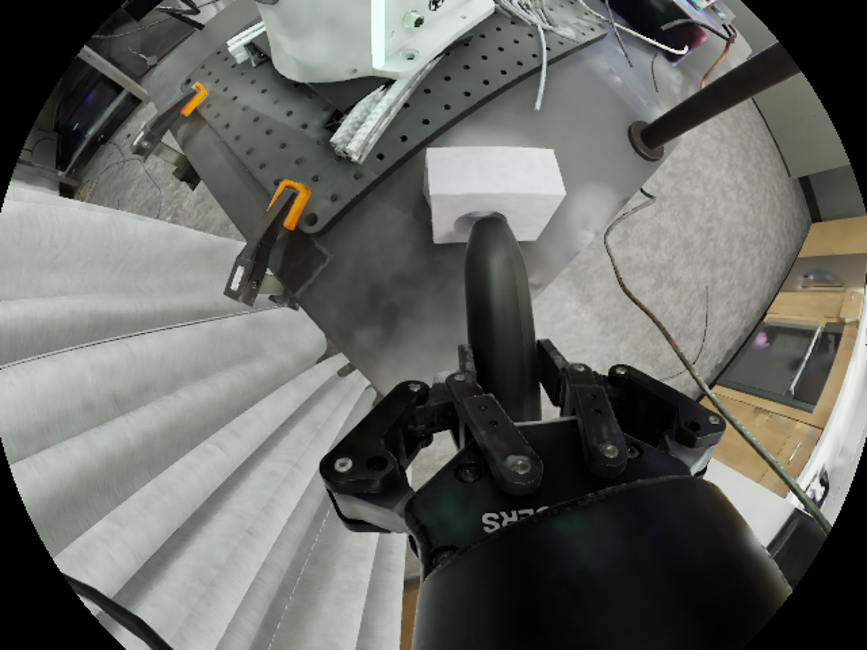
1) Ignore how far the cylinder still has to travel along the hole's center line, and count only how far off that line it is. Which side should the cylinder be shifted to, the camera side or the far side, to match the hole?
The far side, 3.8 mm.

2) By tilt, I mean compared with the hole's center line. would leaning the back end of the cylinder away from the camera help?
yes

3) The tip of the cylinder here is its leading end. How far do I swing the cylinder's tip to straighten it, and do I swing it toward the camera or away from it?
6°, toward the camera

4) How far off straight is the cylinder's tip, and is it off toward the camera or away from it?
6°, away from the camera

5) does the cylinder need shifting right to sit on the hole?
no

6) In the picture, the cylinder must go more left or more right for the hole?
More left

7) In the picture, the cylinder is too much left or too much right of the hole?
Too much right
